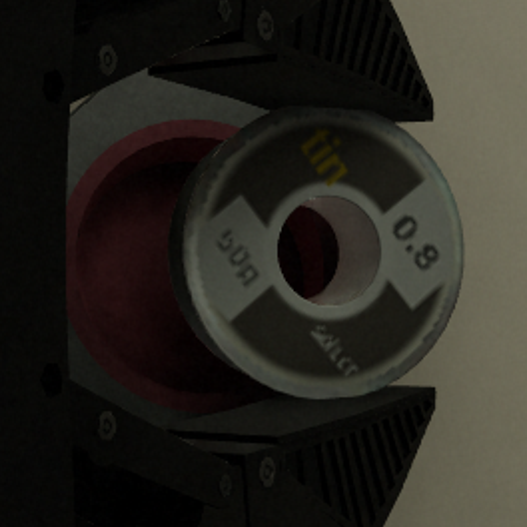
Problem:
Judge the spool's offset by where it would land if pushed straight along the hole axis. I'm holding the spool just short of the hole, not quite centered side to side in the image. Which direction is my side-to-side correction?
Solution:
Leftward.
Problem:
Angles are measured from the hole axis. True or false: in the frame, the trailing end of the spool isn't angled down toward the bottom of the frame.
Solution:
False
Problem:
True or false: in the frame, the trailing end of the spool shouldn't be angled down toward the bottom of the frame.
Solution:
True
